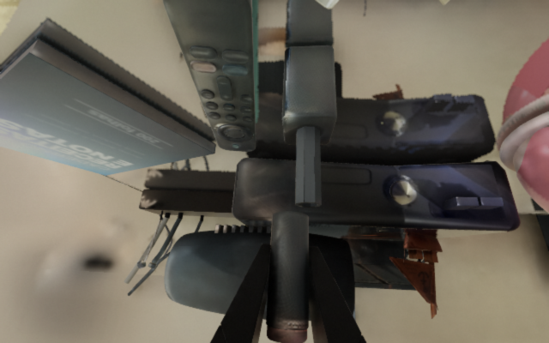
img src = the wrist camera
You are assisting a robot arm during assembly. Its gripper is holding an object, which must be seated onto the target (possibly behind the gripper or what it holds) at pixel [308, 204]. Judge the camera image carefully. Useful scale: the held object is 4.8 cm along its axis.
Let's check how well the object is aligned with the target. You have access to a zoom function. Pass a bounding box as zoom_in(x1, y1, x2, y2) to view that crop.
zoom_in(200, 160, 360, 320)
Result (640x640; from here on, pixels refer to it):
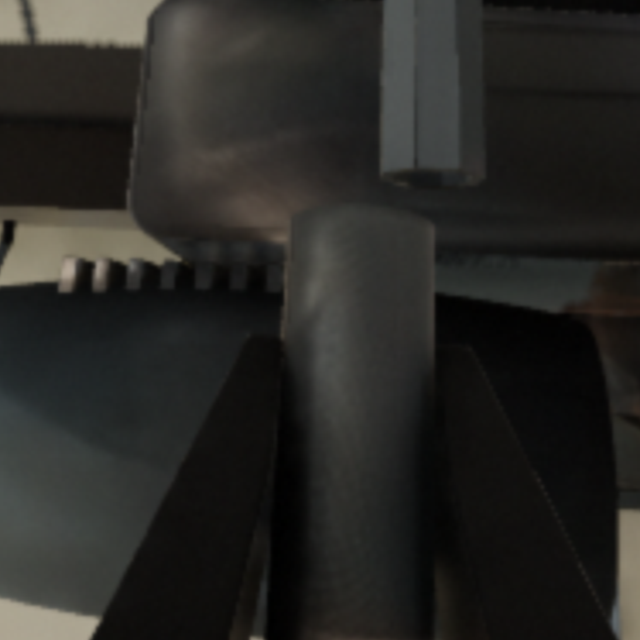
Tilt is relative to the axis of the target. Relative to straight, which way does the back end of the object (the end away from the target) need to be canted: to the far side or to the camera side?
Far side
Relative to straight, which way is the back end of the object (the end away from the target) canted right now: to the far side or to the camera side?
Camera side
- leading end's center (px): (360, 227)
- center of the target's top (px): (431, 178)
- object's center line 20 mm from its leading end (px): (355, 409)
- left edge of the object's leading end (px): (288, 224)
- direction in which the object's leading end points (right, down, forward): [0.06, -0.88, 0.47]
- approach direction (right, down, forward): [0.05, -0.94, 0.33]
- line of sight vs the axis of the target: 78.7 deg
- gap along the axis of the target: 6.4 mm
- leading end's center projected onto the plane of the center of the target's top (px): (362, 173)
